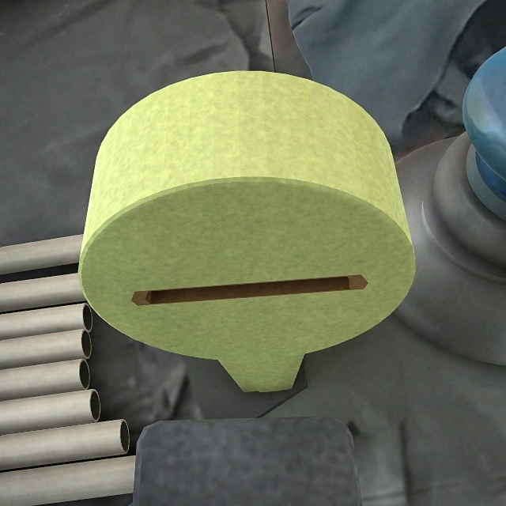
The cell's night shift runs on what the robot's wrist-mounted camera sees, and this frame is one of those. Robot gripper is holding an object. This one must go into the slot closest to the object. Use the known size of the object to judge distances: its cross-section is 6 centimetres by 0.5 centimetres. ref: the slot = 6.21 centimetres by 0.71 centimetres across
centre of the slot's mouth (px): x=248, y=290
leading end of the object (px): x=245, y=418
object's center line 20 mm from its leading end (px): x=247, y=491
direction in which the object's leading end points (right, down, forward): [-0.04, -0.81, 0.58]
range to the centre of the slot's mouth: 17.9 cm
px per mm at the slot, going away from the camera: 1.8
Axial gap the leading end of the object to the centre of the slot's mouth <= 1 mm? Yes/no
no
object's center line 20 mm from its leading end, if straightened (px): x=246, y=491
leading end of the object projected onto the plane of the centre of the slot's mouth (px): x=242, y=315
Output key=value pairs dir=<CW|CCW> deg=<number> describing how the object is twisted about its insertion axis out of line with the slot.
dir=CW deg=8
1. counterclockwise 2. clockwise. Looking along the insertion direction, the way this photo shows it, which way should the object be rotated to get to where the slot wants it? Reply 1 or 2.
1
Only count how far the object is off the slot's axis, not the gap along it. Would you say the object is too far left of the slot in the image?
Yes
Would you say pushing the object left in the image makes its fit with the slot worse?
Yes
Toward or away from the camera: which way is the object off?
Away from the camera
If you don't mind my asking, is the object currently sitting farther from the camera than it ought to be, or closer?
farther
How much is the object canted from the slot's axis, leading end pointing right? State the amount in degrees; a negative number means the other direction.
-1
